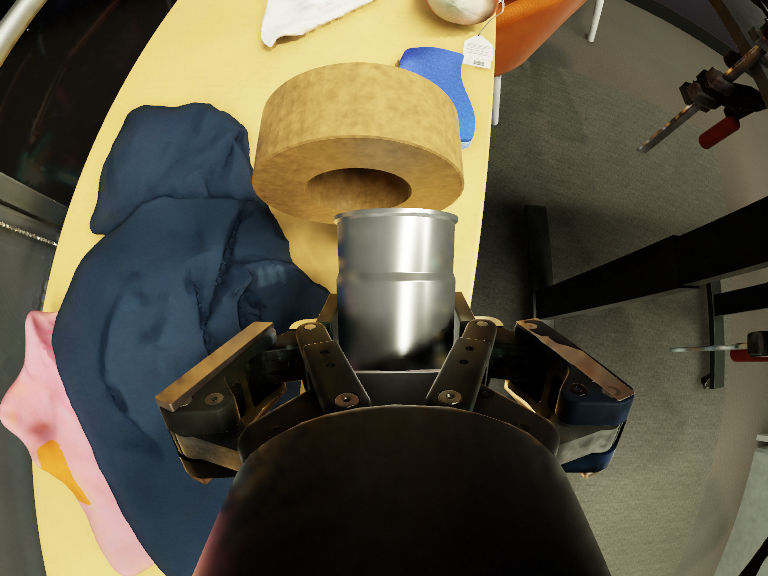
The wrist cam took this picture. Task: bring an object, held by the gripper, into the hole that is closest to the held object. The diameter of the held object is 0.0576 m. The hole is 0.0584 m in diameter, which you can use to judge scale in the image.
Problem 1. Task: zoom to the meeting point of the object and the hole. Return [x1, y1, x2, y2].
[110, 0, 540, 430]
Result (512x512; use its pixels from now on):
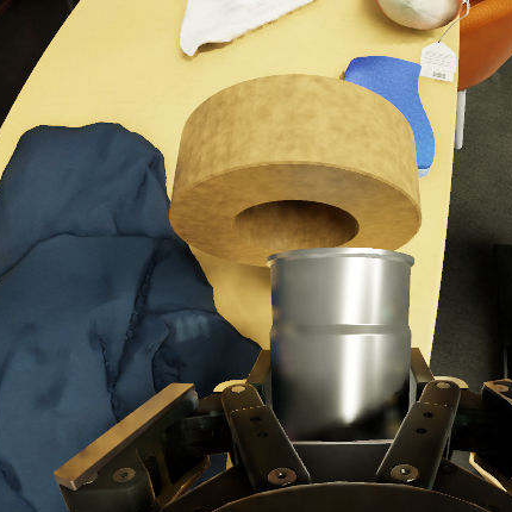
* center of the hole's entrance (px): (295, 229)
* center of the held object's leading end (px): (340, 259)
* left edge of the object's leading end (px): (266, 259)
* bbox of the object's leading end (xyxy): [266, 247, 414, 268]
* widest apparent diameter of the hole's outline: 128 px
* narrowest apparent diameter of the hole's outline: 52 px
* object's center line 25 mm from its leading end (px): (340, 323)
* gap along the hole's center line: 23 mm
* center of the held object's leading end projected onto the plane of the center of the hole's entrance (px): (339, 206)
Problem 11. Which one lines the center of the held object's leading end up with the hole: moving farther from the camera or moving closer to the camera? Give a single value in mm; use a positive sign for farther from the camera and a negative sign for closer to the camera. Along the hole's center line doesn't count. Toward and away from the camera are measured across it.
23
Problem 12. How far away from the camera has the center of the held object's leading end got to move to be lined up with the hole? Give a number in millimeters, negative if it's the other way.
23
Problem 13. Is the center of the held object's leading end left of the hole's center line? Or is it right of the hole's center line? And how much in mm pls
19 mm right
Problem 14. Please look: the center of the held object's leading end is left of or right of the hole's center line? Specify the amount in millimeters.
19 mm right
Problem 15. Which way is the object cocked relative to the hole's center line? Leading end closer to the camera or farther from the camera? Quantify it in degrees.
12° closer
